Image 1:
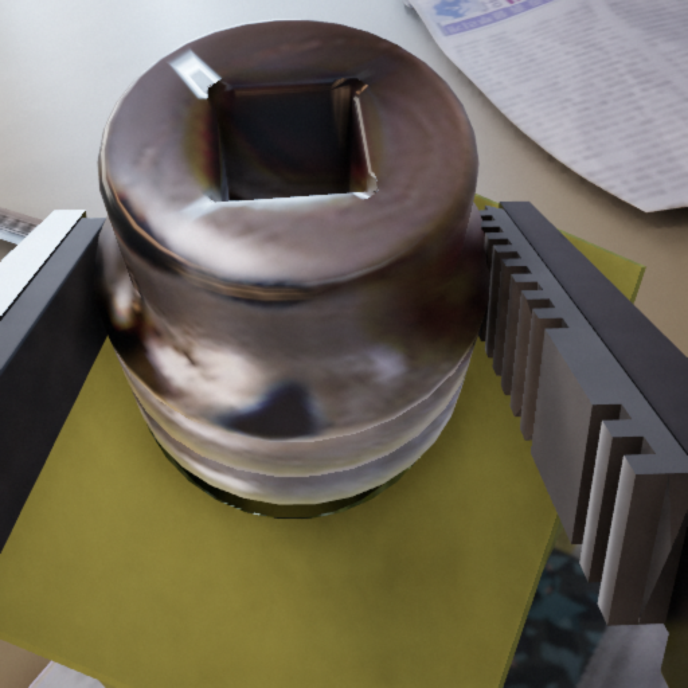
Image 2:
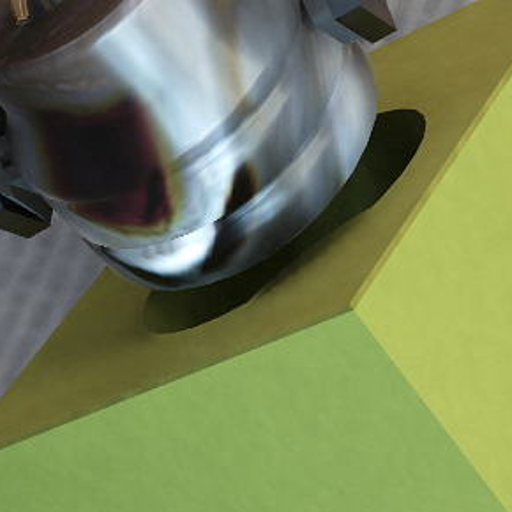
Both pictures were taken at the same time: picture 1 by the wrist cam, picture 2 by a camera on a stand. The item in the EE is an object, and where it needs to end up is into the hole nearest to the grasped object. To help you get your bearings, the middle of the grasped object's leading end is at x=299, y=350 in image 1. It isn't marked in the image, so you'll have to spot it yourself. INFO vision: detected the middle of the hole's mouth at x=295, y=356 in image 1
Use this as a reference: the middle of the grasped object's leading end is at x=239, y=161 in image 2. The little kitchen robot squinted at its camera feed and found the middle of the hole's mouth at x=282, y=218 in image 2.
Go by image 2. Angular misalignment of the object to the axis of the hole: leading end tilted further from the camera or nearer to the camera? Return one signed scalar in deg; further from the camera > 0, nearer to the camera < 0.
20
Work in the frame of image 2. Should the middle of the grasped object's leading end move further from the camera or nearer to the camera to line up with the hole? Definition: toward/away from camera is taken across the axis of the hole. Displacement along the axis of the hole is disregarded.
nearer
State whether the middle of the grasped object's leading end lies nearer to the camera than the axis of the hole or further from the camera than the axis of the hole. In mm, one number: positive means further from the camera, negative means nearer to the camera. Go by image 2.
1
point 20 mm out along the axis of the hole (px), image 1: x=302, y=326
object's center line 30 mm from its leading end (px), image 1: x=292, y=195
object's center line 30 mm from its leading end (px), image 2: x=104, y=6
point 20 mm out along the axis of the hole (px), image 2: x=189, y=97
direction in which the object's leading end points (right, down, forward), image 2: [0.51, 0.59, 0.62]
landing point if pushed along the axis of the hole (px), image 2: x=282, y=216
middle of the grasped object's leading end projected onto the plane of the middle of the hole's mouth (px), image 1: x=296, y=362
